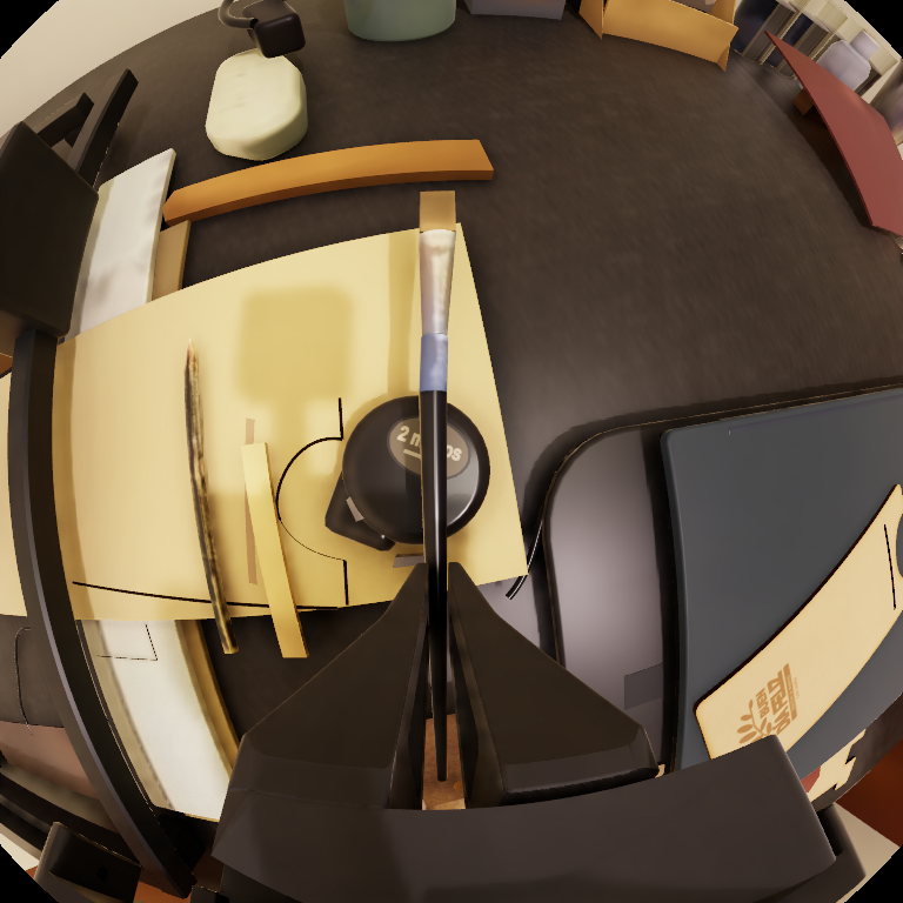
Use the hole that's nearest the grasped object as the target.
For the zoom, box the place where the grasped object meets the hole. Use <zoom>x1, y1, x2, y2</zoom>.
<zoom>380, 700, 500, 820</zoom>
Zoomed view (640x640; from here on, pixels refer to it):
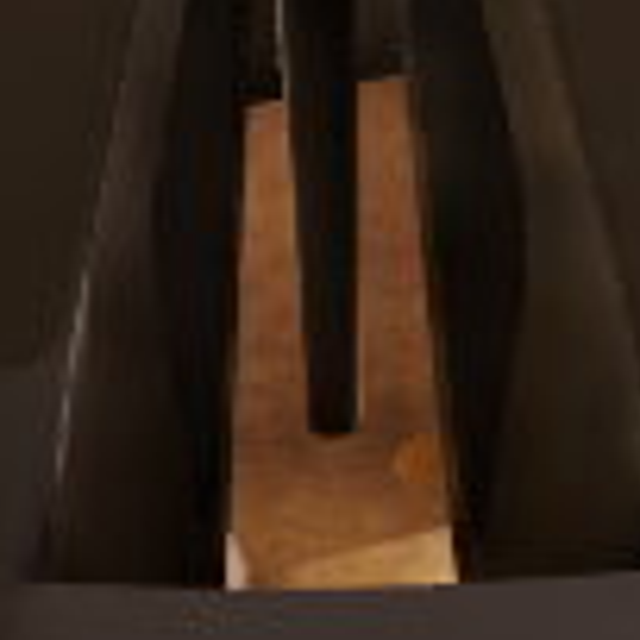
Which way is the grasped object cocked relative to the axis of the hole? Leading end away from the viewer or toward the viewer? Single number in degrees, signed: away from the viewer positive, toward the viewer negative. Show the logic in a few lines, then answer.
Leading end at [333, 420]
30 mm back along its center line: [325, 67]
If it were straight, that would be at [287, 55]
The difference has a component of 13.5 px toward the viewer
At about 8.35 px/mm, that's 13.5 / 8.35 = 1.6 mm
Its back end leans asin(1.6 / 30) = 3° that way, so its leading end points away from the viewer
Answer: 3
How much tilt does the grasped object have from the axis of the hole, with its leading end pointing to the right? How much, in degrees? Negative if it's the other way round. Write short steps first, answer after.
Leading end at [333, 420]
30 mm back along its center line: [325, 67]
If it were straight, that would be at [287, 55]
The difference has a component of 37.1 px to the right
At about 17.22 px/mm, that's 37.1 / 17.22 = 2.2 mm
Its back end leans asin(2.2 / 30) = 4° that way, so its leading end points to the left
Answer: -4
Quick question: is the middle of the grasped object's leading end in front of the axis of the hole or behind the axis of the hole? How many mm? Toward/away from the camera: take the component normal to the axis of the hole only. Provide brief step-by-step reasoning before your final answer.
Leading end at [333, 420], hole at [444, 459]
Gap along the axis ≈ 2.1 mm
Pushed straight in, it lands at [336, 443]
Its miss has a component of 26.6 px away from the viewer
Scale that way ≈ 9.41 px/mm
Offset = 26.6 / 9.41 = 2.8 mm
Answer: Behind, 2.8 mm
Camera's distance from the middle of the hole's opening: 15.4 cm
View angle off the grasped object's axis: 46 deg
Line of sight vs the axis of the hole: 48 deg
